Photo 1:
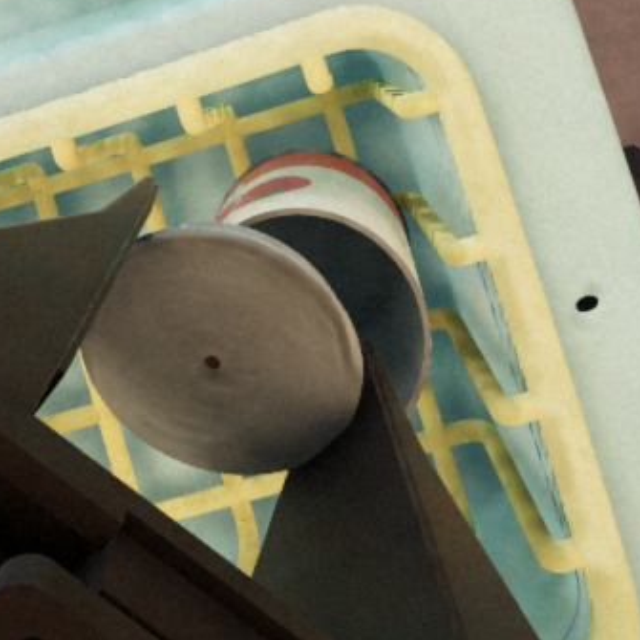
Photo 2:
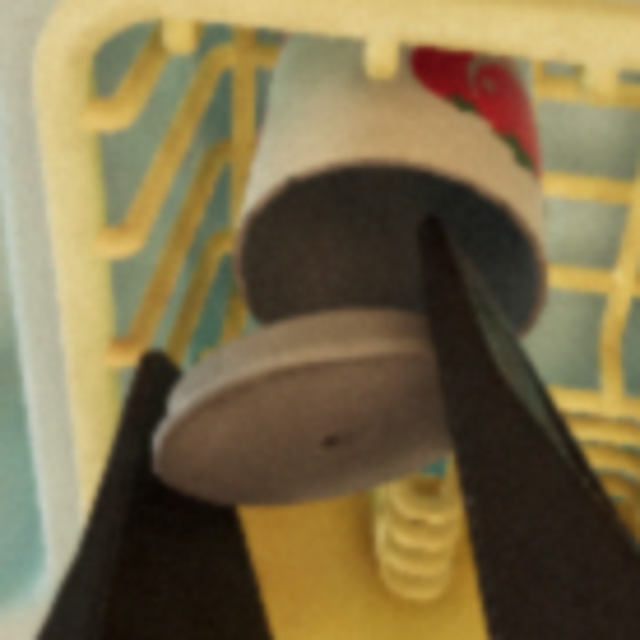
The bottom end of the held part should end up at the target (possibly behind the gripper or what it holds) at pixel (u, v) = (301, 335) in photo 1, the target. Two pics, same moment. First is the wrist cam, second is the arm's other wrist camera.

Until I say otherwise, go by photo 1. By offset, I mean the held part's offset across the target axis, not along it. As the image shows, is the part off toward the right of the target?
No
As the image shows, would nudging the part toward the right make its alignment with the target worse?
No
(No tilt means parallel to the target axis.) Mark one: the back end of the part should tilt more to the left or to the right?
right
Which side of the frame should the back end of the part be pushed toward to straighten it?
Right
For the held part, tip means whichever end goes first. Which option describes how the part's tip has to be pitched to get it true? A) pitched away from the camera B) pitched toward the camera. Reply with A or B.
A
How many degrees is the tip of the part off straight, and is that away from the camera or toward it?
21°, toward the camera
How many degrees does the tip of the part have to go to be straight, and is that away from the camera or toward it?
21°, away from the camera
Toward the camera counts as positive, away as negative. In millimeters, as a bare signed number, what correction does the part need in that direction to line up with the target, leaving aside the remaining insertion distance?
-2.2
